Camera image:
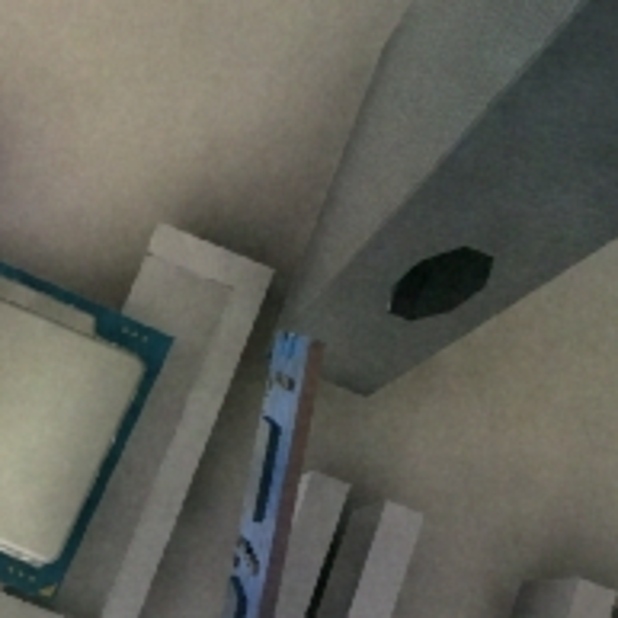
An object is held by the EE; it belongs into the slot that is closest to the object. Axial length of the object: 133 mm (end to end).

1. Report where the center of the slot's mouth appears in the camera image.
(435, 287)
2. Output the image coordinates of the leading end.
(298, 335)
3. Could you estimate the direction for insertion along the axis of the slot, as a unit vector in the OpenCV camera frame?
[0.35, -0.87, 0.34]
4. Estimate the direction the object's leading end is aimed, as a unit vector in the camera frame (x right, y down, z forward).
[0.19, -0.97, 0.13]
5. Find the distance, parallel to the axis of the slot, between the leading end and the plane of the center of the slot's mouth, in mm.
12.6 mm
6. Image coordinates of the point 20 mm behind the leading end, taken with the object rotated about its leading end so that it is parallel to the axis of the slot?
(218, 546)
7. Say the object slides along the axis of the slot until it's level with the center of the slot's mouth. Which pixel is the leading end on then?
(345, 213)
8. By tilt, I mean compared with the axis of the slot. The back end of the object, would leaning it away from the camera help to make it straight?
No
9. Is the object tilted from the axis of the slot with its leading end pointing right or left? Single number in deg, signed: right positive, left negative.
-9.7
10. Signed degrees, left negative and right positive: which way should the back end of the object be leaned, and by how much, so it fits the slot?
-9.7°
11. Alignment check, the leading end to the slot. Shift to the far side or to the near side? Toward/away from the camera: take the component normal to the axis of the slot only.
far side
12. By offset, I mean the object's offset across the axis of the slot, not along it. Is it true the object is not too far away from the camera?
Yes
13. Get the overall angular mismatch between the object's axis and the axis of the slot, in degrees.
16.3°
